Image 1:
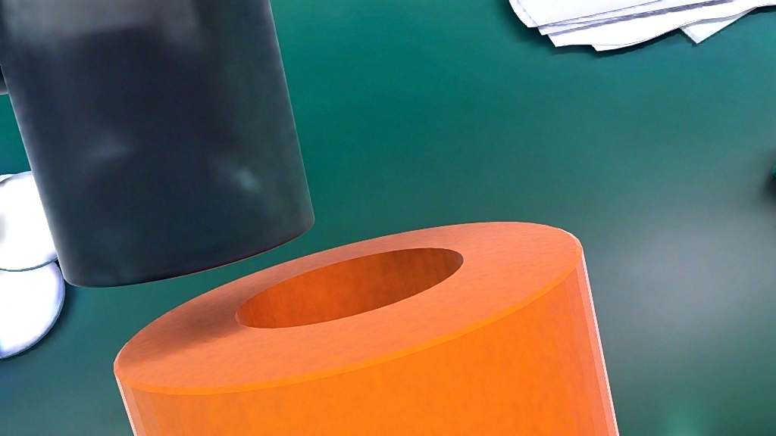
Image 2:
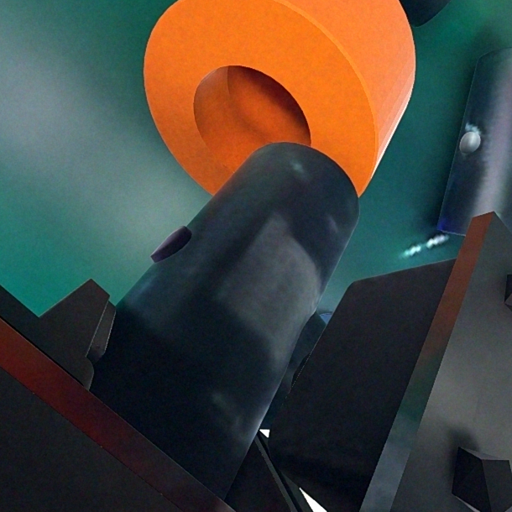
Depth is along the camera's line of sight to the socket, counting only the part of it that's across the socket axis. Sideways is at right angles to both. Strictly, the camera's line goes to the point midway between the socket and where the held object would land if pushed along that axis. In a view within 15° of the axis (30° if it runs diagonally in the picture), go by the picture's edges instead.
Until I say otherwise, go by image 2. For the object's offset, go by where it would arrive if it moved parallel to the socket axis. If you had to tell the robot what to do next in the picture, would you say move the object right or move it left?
I'd say move it left.

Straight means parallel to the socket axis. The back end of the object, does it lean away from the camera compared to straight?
No
